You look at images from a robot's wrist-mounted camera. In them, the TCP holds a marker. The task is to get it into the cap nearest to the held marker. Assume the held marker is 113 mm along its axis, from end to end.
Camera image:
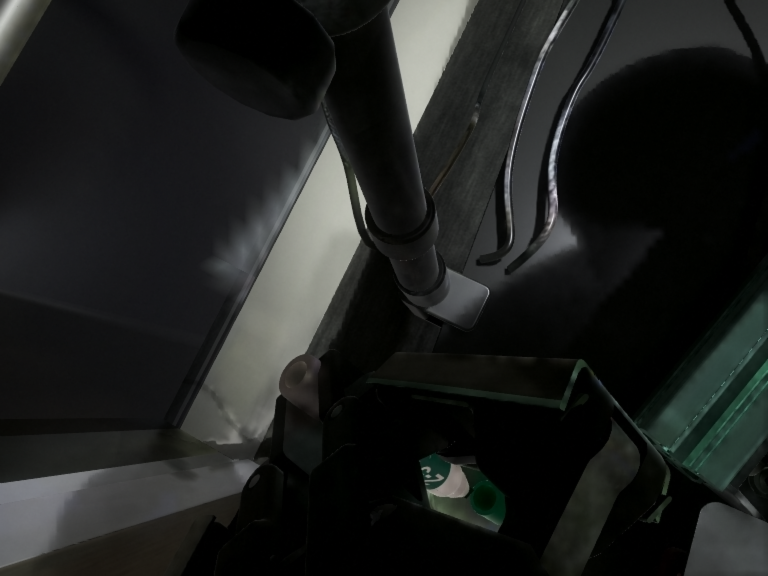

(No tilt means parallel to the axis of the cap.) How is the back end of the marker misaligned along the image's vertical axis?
Tilted up
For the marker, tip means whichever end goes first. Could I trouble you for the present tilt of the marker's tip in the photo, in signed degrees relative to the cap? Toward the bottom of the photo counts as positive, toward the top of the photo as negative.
+4°
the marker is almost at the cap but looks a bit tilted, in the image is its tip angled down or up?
its tip is angled down.
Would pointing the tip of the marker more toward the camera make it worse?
Yes
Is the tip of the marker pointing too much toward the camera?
Yes
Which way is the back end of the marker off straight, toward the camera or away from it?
Away from the camera, by 2°.
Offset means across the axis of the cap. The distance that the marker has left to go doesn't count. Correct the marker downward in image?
No
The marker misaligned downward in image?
Yes
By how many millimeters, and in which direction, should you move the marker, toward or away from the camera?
10 mm away from the camera
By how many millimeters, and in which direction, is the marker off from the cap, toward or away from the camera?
10 mm toward the camera
